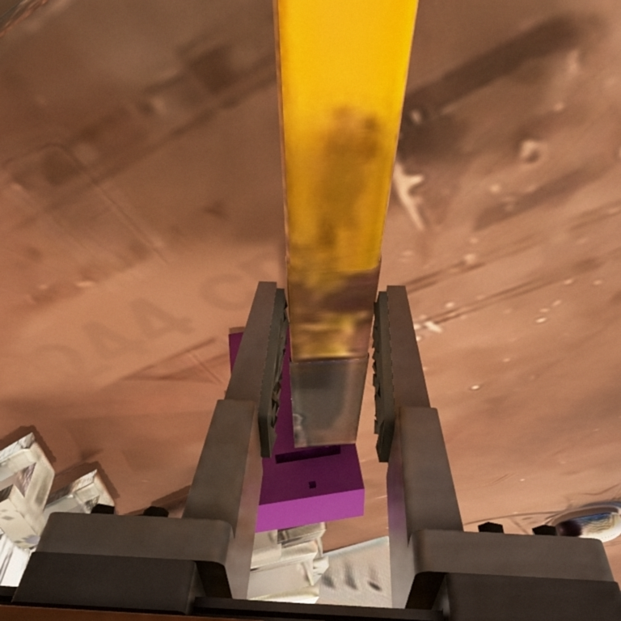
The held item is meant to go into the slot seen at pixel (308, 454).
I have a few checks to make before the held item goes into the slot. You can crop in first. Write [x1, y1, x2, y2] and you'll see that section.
[250, 330, 440, 520]
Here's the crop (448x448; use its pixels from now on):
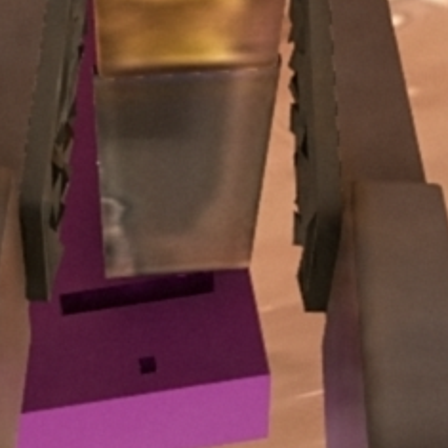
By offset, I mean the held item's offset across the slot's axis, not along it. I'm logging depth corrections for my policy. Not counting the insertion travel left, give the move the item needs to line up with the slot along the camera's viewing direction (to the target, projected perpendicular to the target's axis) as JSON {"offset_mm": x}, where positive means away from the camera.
{"offset_mm": -1.6}
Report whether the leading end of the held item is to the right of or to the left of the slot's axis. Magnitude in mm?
6.9 mm right
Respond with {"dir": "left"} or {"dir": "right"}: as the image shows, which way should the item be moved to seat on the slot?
{"dir": "left"}
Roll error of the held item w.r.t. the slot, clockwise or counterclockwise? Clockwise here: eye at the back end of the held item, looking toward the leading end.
Clockwise
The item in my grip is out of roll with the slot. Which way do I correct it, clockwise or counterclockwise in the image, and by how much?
Counterclockwise, by 3.6°.
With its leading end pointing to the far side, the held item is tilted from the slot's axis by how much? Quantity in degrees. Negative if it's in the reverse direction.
1.4
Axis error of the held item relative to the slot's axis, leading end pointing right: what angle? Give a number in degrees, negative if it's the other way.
-3.1
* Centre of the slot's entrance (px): (137, 293)
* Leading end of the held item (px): (177, 268)
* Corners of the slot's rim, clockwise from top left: (58, 294), (212, 270), (216, 291), (60, 316)
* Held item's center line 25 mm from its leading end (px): (181, 199)
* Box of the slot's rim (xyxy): [58, 270, 216, 316]
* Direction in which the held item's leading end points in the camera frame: [0.00, 0.58, 0.81]
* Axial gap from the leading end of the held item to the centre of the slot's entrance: 3.9 mm
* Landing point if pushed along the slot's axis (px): (178, 278)
